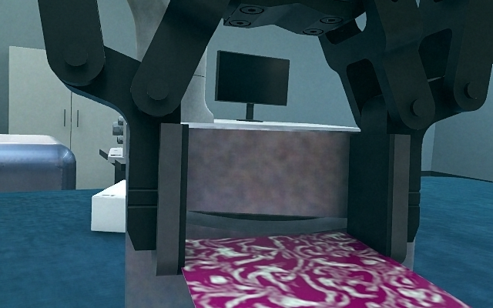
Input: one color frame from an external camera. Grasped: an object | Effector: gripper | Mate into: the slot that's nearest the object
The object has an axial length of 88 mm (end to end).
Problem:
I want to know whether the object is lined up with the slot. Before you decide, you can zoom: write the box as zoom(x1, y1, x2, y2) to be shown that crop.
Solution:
zoom(50, 8, 350, 308)
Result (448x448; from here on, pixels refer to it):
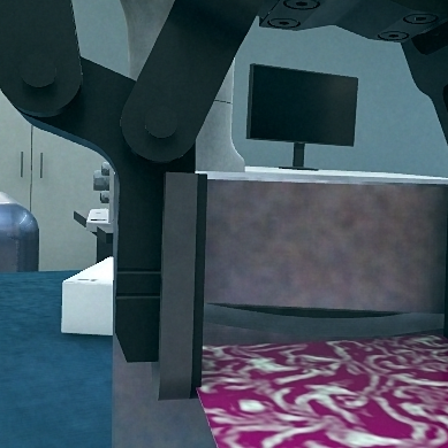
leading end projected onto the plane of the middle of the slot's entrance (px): (316, 325)
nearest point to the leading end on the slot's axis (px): (317, 337)
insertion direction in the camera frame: [-0.01, -0.10, 1.00]
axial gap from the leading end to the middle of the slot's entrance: 12 mm
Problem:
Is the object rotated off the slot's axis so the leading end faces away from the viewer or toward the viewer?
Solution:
toward
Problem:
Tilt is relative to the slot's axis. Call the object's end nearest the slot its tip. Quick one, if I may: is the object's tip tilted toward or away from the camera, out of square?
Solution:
Toward
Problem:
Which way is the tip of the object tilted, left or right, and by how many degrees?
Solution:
Left, 15 degrees
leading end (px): (318, 341)
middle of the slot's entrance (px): (314, 322)
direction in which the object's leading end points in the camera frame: [-0.27, -0.11, 0.96]
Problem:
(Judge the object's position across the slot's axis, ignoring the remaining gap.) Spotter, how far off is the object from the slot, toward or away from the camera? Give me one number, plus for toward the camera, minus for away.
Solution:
-1 mm
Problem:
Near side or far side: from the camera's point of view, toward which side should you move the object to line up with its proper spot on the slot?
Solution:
Near side
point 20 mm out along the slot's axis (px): (318, 348)
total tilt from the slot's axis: 15°
